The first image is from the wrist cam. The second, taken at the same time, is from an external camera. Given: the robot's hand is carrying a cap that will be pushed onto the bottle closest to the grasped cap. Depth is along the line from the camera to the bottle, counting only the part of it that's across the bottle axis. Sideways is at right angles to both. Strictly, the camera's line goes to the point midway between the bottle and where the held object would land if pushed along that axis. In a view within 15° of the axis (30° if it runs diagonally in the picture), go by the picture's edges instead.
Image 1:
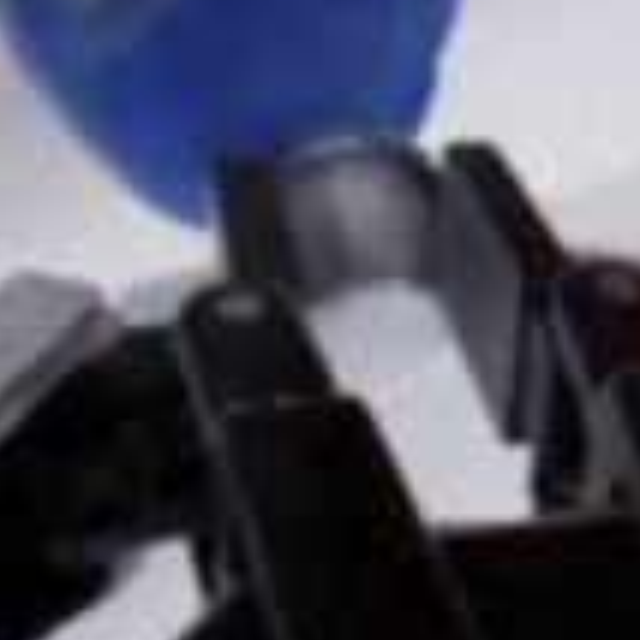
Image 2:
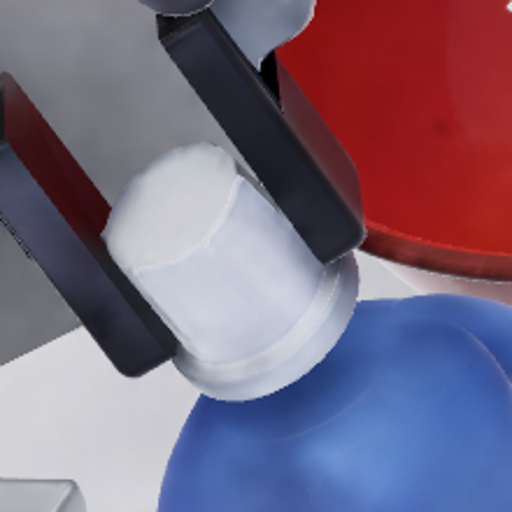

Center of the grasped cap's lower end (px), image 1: x=342, y=200
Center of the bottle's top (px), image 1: x=309, y=143
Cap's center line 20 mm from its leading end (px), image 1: x=364, y=311
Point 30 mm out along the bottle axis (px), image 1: x=396, y=266
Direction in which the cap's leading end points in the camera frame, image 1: [0.01, -0.61, 0.79]
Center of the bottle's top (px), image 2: x=296, y=375
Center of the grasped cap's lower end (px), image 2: x=271, y=315
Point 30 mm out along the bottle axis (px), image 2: x=213, y=192
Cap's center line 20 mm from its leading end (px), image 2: x=186, y=223
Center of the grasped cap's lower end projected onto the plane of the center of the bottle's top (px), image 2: x=302, y=384
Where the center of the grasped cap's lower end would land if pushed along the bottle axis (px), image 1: x=312, y=156

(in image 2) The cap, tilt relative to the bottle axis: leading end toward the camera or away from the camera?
Away

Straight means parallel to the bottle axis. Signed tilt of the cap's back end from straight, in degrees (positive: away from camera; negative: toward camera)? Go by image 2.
-7°

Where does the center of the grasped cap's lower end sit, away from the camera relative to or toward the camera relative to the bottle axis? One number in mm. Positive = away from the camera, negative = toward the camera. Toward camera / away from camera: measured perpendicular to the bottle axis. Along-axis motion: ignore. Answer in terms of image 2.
-2

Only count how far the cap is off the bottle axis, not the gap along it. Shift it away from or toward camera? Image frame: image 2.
Away

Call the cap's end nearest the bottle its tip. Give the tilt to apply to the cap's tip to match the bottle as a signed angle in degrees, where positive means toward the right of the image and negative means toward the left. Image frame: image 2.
-14°
